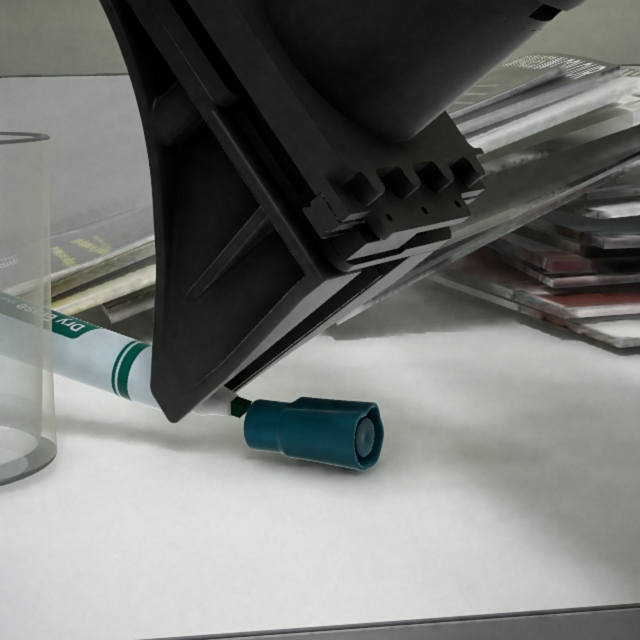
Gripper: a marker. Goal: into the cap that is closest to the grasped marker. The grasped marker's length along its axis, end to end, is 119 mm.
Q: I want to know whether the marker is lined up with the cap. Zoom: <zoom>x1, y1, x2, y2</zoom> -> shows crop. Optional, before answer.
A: <zoom>200, 350, 310, 460</zoom>
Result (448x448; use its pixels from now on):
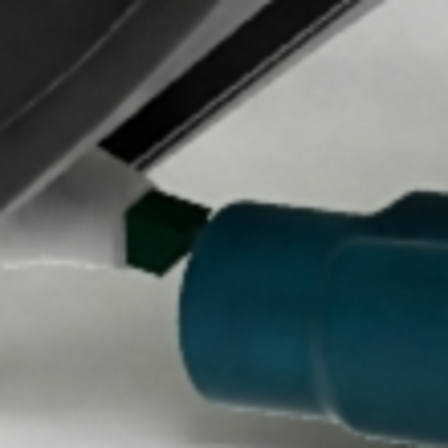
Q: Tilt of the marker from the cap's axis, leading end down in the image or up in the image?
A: down
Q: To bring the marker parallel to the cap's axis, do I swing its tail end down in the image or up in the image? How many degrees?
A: down, 11 degrees
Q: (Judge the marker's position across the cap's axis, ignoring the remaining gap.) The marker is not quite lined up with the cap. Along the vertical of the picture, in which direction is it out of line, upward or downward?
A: Upward
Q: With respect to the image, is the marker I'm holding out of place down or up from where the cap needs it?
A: up
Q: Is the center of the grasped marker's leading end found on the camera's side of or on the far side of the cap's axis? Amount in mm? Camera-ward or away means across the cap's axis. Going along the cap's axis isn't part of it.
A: far side, 1.0 mm
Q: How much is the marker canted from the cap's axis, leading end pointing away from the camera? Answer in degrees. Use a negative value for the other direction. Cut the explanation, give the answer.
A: 3
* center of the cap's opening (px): x=231, y=303
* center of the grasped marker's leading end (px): x=200, y=239
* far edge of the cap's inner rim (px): x=278, y=308
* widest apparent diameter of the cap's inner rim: 183 px
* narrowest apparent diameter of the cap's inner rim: 96 px
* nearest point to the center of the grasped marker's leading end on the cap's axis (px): x=186, y=298
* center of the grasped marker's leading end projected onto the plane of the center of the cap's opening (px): x=245, y=244
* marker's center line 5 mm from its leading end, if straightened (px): x=138, y=232
